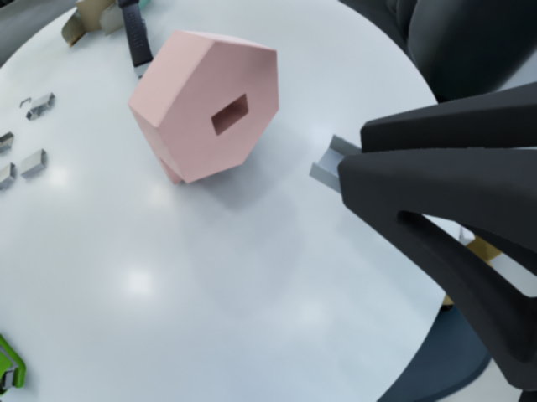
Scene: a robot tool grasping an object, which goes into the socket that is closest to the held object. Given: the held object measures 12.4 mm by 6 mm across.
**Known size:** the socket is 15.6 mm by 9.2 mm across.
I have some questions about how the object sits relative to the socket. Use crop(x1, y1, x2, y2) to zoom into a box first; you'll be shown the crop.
crop(170, 30, 350, 210)
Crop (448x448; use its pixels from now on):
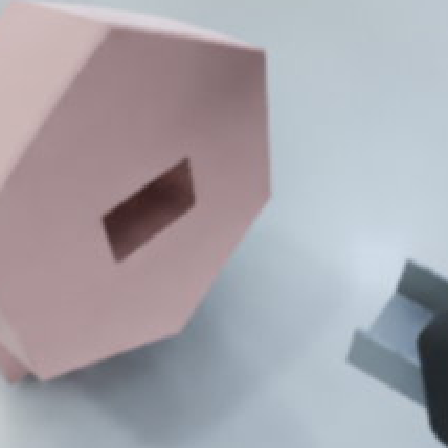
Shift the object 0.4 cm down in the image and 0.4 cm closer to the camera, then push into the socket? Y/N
No. That move goes the wrong way. Swing the object's rear end 4° down in the image and 9° closer to the camera, pivoting on its leading end. Roll it 3° counterclockwise, as seen from its rear end. Shift the object 0.4 cm down in the image and 0.4 cm farther from the camera. Then guide it straight in.
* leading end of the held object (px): (377, 309)
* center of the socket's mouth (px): (151, 210)
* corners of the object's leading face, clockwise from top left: (408, 256), (396, 292), (344, 364), (355, 330)
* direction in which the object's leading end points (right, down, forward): [-0.83, -0.51, 0.23]
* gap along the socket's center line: 3.6 cm
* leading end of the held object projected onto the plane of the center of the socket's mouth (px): (148, 176)
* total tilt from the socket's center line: 9°
